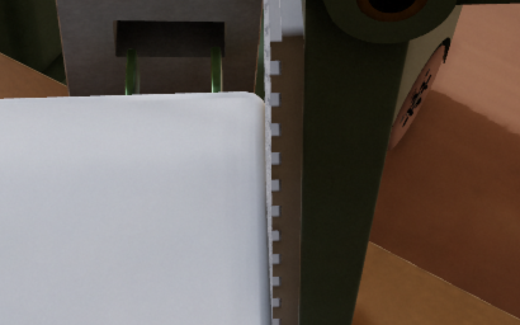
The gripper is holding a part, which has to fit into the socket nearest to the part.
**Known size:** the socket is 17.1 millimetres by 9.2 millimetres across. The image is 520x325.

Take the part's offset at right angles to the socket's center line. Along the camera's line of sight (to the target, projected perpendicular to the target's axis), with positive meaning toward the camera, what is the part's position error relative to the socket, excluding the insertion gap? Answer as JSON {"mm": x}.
{"mm": -2.5}
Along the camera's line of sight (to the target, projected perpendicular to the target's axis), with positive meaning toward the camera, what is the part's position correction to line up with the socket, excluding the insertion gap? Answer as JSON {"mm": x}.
{"mm": 2.5}
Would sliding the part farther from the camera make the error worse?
Yes
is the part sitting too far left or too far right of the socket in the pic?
too far right
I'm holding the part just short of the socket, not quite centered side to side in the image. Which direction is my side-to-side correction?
Leftward.
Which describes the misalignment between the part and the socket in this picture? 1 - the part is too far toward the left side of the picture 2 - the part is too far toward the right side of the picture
2
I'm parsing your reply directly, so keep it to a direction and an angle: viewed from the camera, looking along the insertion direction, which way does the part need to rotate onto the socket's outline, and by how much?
clockwise 4°
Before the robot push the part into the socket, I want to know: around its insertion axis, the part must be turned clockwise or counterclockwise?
Clockwise
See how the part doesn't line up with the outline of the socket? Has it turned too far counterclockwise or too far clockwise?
counterclockwise
